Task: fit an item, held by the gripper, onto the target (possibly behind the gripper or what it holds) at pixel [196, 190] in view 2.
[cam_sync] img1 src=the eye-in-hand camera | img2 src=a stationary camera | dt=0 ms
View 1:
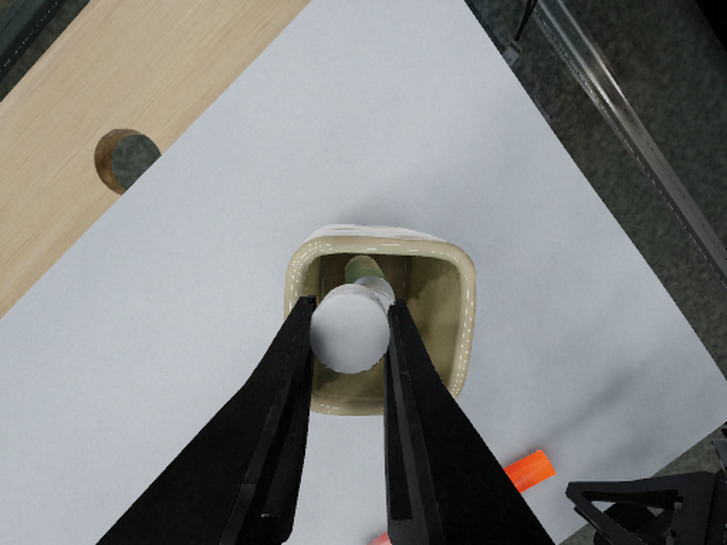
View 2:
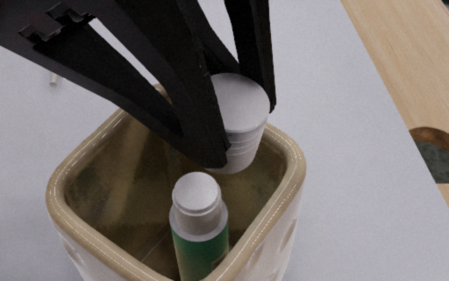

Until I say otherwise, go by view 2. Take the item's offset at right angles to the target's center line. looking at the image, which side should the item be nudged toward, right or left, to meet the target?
left
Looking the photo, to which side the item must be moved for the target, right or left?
Left
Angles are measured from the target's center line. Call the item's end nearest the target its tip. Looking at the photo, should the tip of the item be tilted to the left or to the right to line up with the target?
To the right.
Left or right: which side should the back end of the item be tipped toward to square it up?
Left
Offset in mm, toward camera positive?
-5.8 mm
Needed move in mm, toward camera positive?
5.8 mm
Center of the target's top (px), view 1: (374, 311)
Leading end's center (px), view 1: (351, 316)
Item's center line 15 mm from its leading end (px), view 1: (350, 325)
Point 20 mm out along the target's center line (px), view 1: (379, 328)
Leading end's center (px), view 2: (222, 145)
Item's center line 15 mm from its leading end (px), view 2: (227, 119)
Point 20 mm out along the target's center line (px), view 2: (193, 160)
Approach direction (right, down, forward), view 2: [0.01, 0.61, 0.79]
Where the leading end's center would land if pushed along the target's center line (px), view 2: (222, 176)
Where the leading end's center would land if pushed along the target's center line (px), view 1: (350, 300)
